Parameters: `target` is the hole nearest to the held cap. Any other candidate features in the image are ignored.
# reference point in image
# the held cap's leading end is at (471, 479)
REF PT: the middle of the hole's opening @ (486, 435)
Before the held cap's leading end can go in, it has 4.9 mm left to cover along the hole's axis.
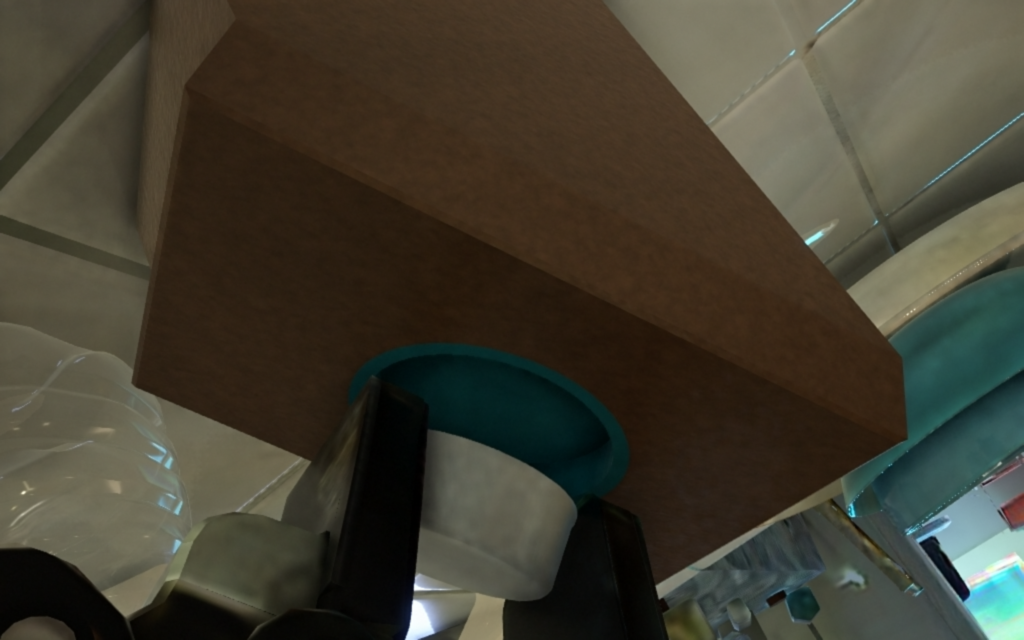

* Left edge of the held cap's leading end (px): (368, 440)
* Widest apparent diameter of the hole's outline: 257 px
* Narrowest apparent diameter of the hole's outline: 134 px
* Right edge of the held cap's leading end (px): (576, 517)
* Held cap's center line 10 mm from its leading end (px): (443, 554)
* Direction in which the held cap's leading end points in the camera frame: [0.32, -0.82, 0.47]
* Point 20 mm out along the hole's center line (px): (443, 580)
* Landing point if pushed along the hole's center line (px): (481, 446)
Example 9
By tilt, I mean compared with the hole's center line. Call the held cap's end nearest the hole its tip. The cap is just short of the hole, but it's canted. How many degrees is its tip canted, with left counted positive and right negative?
-4.1°
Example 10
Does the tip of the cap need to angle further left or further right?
Further left
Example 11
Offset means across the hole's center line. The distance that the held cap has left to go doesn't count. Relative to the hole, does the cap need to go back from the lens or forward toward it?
Forward toward the lens, 3.0 mm.
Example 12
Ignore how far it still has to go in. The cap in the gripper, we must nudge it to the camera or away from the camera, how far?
To the camera, 3.0 mm.
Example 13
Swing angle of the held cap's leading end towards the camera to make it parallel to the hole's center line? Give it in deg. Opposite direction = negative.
-11.3
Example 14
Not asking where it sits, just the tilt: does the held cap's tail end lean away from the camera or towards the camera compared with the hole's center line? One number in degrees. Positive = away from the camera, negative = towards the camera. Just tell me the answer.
11.3
